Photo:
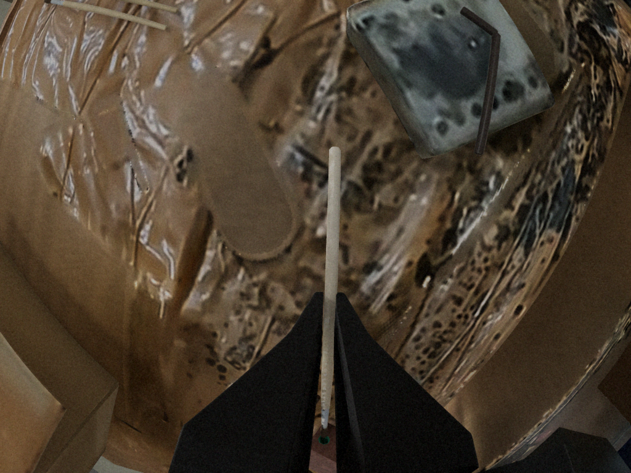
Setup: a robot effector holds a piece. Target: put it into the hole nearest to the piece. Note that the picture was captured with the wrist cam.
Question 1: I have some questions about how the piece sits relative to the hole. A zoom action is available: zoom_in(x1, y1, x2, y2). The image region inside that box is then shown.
zoom_in(280, 373, 380, 473)
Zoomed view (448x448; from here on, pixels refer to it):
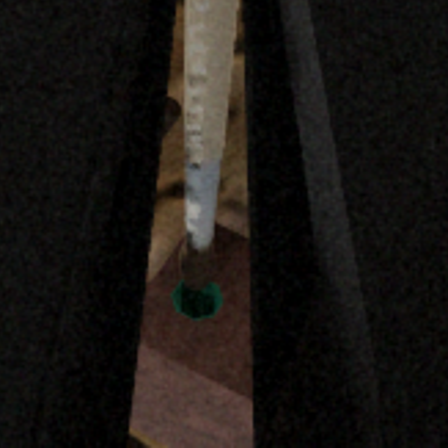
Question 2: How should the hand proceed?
Move the piece 2.8 mm towards the camera. Then slide it straight in.
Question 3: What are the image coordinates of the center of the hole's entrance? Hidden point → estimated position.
[197, 298]
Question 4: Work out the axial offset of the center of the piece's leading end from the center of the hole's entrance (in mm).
1.5 mm
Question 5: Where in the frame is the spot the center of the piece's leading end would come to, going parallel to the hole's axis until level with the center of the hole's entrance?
[196, 282]
